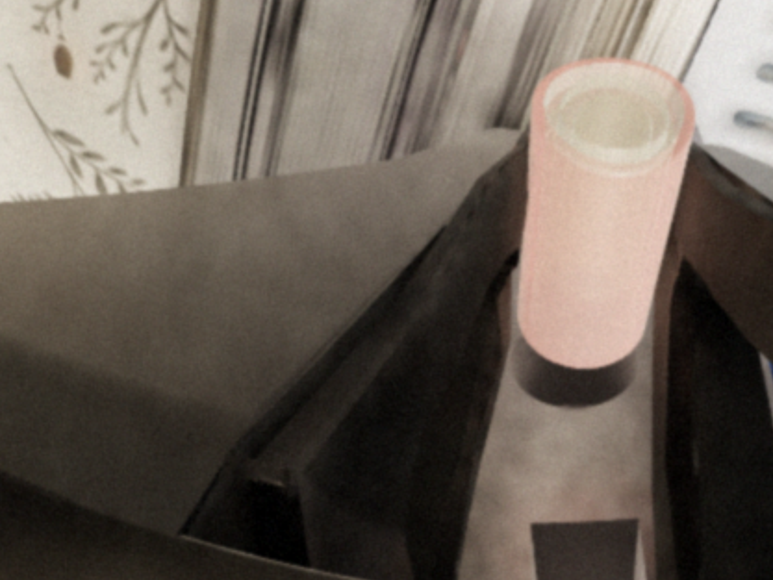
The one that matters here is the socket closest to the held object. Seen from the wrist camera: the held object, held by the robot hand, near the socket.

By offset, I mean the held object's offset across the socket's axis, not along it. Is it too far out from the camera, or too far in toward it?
Too far in toward the camera, 6 mm.
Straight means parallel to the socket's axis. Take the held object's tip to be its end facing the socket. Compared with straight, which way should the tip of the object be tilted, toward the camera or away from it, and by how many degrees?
Toward the camera, 13°
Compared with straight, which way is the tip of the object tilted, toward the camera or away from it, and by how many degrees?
Away from the camera, 13°
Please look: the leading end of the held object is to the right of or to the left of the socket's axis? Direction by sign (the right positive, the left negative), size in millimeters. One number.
+1
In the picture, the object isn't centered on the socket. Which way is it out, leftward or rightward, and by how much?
Rightward, 1 mm
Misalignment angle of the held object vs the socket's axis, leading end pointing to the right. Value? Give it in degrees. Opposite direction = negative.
-5
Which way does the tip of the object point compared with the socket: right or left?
Left
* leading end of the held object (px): (581, 314)
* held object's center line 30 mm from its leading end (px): (609, 147)
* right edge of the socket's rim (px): (639, 357)
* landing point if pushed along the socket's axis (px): (582, 395)
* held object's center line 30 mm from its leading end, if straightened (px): (579, 102)
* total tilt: 14 degrees
